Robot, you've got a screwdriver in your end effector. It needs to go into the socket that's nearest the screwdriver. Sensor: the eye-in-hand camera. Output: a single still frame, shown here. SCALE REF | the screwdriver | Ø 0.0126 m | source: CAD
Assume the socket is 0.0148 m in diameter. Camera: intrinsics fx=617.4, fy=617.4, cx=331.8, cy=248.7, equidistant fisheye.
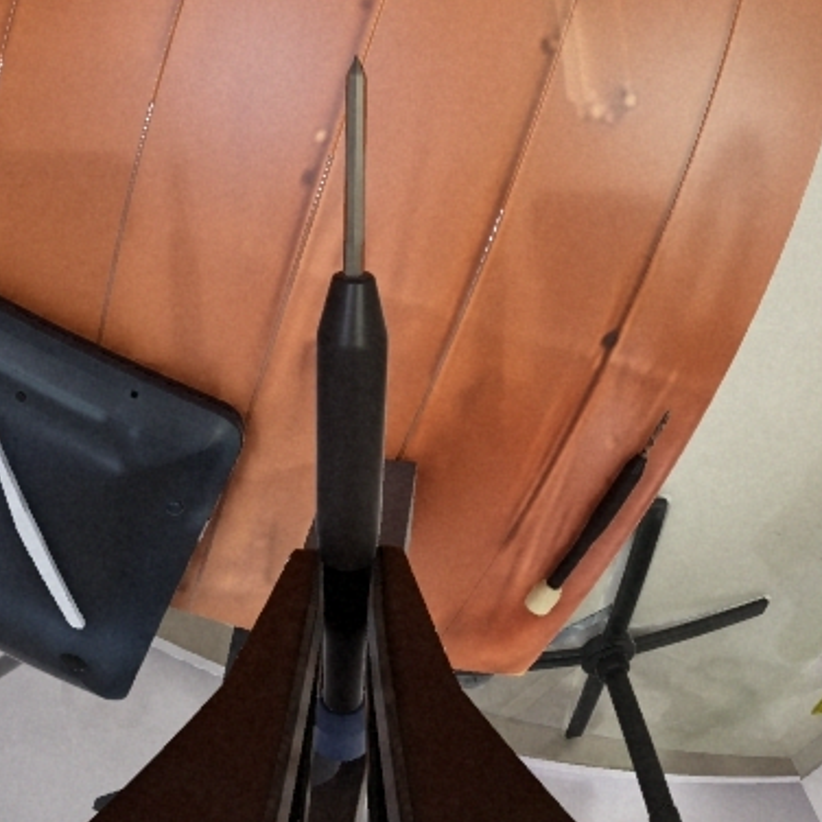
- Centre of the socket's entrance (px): [306, 758]
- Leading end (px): [341, 740]
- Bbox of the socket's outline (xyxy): [272, 732, 341, 786]
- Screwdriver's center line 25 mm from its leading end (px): [343, 680]
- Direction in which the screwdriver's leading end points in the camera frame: [-0.01, 0.97, 0.26]
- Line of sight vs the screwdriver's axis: 29.2°
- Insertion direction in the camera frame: [0.00, 0.96, 0.27]
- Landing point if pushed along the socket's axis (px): [341, 750]
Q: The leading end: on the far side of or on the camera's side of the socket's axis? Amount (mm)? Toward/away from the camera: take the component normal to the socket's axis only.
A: 2 mm to the far side
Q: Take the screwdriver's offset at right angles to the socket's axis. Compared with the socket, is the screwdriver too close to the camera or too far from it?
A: Too far
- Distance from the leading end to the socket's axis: 8 mm
